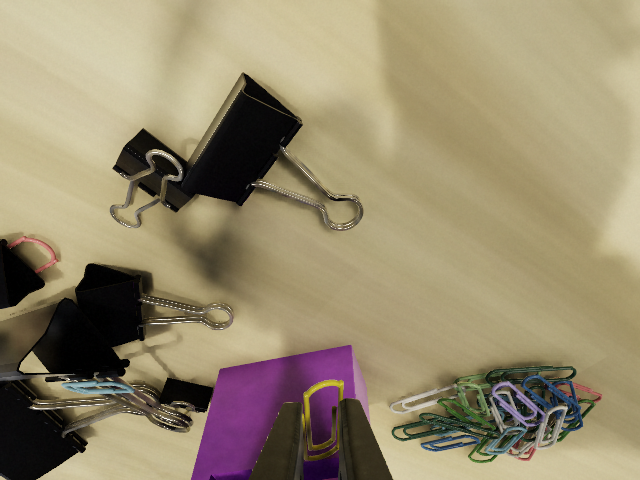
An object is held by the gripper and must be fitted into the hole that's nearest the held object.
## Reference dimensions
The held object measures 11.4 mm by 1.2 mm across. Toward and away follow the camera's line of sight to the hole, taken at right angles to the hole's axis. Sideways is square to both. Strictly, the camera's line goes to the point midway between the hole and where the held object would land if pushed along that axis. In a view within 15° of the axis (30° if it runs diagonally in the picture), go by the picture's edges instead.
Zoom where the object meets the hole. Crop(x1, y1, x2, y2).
crop(200, 300, 380, 480)
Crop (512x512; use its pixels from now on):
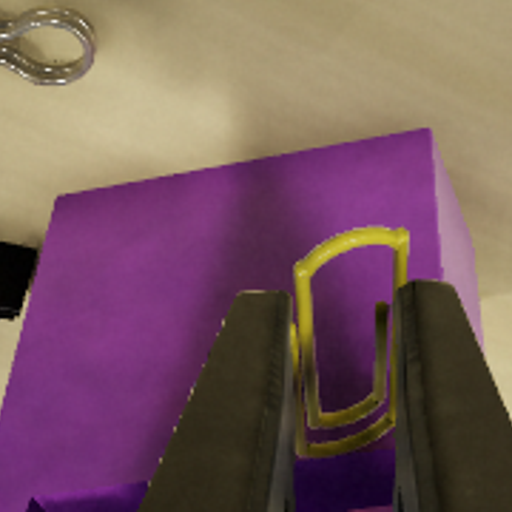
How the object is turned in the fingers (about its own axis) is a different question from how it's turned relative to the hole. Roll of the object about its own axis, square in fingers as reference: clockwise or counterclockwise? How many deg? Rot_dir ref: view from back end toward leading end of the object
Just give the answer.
counterclockwise, 18°
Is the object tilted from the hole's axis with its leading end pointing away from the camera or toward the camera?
away
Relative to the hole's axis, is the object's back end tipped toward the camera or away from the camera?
toward
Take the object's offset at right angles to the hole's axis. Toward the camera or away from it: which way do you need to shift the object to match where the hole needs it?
Toward
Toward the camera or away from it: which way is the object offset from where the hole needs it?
Away
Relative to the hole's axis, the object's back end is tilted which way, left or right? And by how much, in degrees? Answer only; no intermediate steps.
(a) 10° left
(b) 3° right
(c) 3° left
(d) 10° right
d
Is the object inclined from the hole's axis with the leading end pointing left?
yes
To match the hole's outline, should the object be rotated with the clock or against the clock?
with
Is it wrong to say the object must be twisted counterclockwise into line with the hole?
Yes
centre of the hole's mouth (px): (331, 483)
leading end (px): (348, 447)
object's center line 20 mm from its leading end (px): (346, 359)
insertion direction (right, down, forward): [0.28, 0.79, 0.55]
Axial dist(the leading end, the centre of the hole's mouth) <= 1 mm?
yes
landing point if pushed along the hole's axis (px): (350, 451)
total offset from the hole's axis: 3.5 mm
